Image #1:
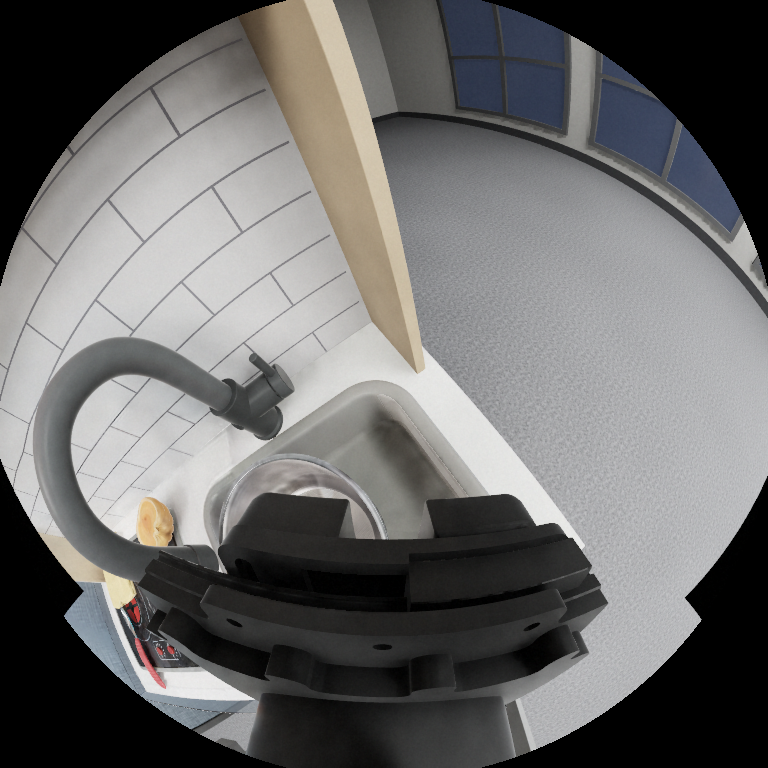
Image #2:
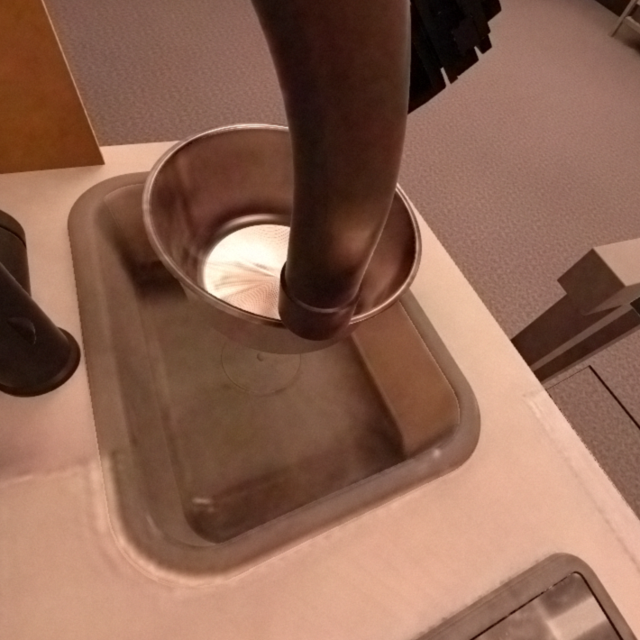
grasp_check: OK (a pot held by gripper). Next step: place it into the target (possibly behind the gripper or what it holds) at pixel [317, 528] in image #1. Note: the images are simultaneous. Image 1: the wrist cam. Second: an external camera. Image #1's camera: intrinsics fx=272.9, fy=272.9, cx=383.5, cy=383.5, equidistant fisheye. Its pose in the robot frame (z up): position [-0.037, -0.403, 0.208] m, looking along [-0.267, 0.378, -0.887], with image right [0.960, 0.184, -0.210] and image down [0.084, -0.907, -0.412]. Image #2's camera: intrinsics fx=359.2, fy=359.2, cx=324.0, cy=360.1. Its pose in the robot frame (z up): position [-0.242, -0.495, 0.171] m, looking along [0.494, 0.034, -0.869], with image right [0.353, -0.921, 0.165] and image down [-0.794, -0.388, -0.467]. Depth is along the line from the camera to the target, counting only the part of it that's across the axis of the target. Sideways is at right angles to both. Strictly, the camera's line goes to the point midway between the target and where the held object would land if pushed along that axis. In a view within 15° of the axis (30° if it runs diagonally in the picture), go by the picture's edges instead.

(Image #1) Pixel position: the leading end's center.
(323, 539)
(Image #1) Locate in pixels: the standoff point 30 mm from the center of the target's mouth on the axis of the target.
(298, 530)
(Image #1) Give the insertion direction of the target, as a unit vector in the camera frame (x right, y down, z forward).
[0.21, 0.41, 0.89]
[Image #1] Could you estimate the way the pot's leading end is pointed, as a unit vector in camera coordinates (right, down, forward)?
[0.23, 0.35, 0.91]
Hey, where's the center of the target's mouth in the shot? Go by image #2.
(262, 301)
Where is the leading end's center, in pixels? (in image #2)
(280, 278)
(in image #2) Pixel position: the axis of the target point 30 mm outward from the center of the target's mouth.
(263, 263)
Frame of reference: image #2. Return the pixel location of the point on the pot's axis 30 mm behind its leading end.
(288, 239)
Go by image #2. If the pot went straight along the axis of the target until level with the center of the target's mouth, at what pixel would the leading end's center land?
(279, 290)
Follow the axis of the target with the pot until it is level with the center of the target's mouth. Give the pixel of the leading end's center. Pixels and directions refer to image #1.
(329, 538)
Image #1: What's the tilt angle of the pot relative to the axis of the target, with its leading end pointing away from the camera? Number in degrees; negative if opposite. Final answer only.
-2
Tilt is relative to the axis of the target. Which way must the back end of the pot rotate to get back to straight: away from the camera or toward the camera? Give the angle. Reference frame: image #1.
Toward the camera, 2°
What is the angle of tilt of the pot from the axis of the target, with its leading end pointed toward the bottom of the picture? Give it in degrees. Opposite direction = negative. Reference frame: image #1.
-4
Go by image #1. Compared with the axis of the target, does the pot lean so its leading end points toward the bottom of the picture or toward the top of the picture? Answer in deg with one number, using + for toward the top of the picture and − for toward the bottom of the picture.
+4
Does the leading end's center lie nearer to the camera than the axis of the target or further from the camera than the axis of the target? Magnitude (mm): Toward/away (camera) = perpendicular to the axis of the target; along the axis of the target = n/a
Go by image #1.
Nearer, 7.8 mm
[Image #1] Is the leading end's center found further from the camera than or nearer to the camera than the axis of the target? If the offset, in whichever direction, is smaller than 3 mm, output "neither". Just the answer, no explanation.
Nearer
